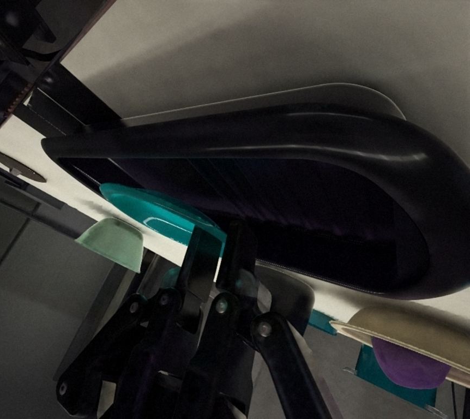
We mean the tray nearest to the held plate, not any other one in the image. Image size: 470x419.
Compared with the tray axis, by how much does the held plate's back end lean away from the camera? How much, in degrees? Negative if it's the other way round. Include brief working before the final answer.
If it were straight, the held plate would be seen about 76° from end-on
It's seen about 76° from end-on
Its back end leans 76 - 76 = 0°
Answer: 0

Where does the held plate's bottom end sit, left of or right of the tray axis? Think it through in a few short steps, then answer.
Leading end at [178, 212], tray at [194, 217]
Gap along the axis ≈ 1.4 mm
Pushed straight in, it lands at [179, 210]
Its miss has a component of 16.3 px left
Scale that way ≈ 1.53 px/mm
Offset = 16.3 / 1.53 = 10.7 mm
Answer: left

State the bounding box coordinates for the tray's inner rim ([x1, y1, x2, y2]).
[43, 156, 450, 308]

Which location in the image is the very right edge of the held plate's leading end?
[221, 232]

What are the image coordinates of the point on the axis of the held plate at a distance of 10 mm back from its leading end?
[171, 225]

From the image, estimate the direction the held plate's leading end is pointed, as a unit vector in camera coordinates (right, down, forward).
[0.42, -0.87, 0.27]

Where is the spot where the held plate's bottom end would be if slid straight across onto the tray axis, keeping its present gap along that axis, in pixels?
[193, 219]
